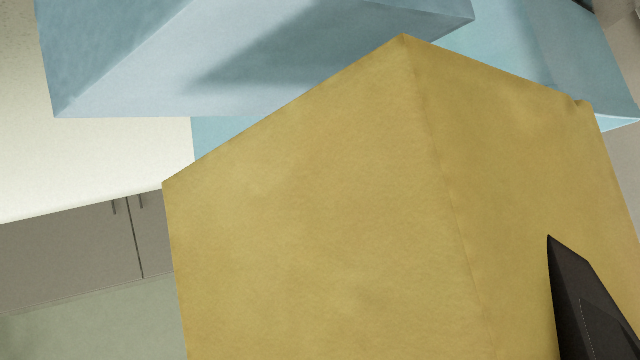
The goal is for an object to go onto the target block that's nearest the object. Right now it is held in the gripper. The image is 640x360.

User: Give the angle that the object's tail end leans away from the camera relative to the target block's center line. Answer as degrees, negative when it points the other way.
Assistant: -10
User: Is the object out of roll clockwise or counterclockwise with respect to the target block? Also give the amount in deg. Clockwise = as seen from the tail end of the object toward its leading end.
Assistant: clockwise, 2°
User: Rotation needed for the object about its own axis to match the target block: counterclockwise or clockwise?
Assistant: counterclockwise
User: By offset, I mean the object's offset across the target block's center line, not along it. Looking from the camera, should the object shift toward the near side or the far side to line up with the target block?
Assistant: Far side
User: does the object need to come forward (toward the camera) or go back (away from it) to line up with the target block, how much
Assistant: back, 2 mm
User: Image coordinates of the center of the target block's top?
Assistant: (268, 68)
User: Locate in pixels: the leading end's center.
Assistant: (379, 141)
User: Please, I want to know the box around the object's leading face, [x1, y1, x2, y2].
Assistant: [160, 26, 591, 199]
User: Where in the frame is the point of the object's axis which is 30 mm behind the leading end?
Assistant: (416, 295)
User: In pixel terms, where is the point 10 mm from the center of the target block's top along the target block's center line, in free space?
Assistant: (280, 116)
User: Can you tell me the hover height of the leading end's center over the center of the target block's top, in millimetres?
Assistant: 20 mm
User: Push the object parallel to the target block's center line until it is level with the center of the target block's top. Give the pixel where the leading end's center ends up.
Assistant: (353, 43)
